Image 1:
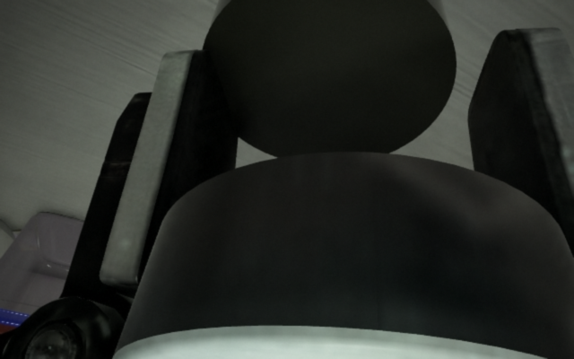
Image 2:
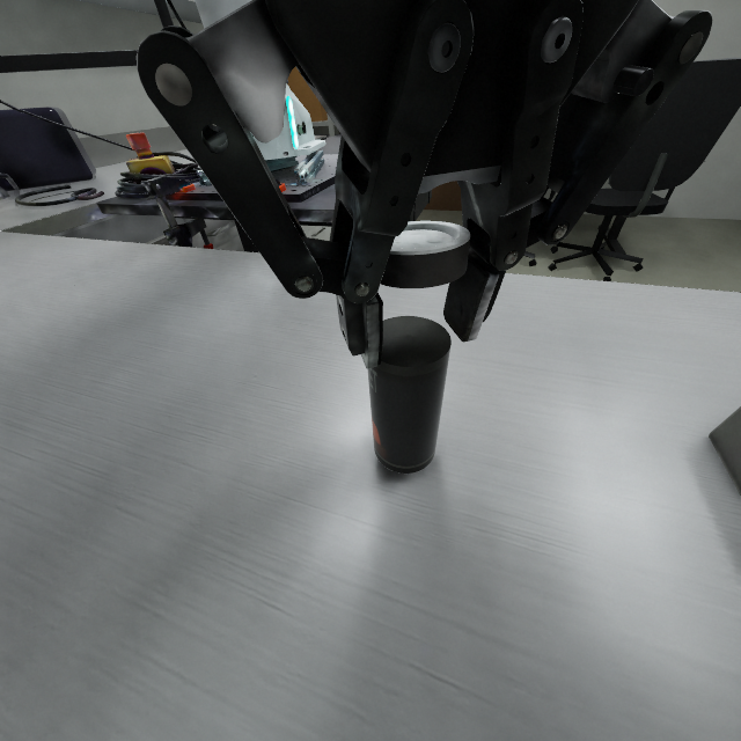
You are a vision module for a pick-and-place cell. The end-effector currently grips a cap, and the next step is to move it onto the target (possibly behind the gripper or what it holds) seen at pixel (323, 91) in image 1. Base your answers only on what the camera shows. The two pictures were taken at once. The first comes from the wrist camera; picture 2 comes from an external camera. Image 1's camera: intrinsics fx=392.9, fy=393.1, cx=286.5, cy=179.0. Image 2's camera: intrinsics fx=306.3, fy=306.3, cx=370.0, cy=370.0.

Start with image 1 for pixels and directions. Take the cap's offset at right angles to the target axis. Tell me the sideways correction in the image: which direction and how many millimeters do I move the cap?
Left, 3.6 mm

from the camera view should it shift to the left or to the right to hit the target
to the left

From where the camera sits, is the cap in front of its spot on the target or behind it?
in front

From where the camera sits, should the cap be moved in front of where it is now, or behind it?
behind
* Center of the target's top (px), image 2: (407, 338)
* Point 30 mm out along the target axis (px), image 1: (315, 263)
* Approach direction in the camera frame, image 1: [0.09, -0.81, 0.57]
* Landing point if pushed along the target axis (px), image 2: (412, 333)
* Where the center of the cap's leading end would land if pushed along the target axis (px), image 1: (346, 75)

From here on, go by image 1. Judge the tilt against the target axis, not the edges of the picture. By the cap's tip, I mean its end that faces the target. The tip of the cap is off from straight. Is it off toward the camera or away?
away
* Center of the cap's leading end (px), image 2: (415, 267)
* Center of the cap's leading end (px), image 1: (347, 279)
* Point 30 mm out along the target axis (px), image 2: (409, 279)

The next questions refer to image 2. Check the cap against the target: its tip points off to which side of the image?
Right

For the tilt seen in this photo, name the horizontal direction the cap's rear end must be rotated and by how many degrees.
Right, 2°

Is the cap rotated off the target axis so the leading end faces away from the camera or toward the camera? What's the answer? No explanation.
Toward

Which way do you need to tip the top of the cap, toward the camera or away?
toward
